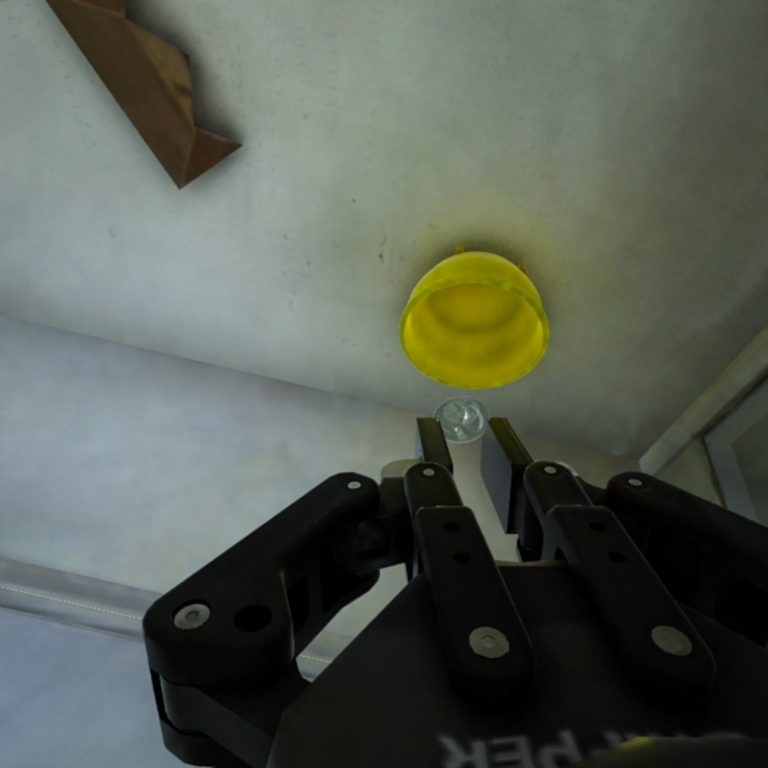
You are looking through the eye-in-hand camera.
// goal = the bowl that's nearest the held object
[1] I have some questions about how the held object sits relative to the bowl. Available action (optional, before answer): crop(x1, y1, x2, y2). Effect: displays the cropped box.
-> crop(320, 200, 600, 480)
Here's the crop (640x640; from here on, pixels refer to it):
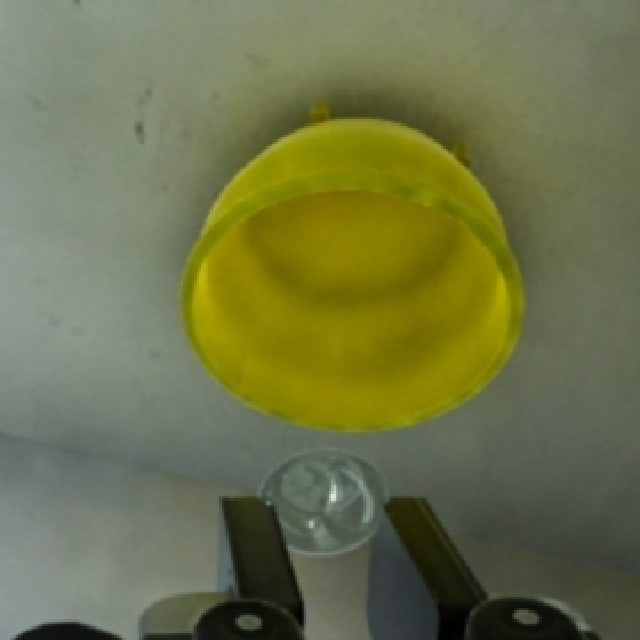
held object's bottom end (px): (321, 484)
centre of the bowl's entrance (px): (346, 319)
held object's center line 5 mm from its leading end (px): (324, 510)
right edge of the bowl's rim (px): (507, 330)
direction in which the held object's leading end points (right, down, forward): [-0.01, -0.71, 0.71]
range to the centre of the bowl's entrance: 20.5 cm
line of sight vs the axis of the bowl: 42 degrees
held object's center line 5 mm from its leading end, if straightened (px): (318, 511)
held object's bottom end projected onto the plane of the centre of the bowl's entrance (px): (337, 294)

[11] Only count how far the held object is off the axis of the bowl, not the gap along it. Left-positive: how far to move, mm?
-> -1.7 mm

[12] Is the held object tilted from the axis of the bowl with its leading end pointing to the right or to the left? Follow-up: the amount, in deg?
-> 10 degrees left

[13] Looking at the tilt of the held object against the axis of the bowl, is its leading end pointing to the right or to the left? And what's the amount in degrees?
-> 10 degrees left

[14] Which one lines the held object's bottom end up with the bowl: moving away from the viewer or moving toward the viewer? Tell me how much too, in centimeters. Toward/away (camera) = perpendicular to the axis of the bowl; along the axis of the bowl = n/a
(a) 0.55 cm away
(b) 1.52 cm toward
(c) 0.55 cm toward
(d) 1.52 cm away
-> a

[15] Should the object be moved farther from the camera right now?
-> Yes
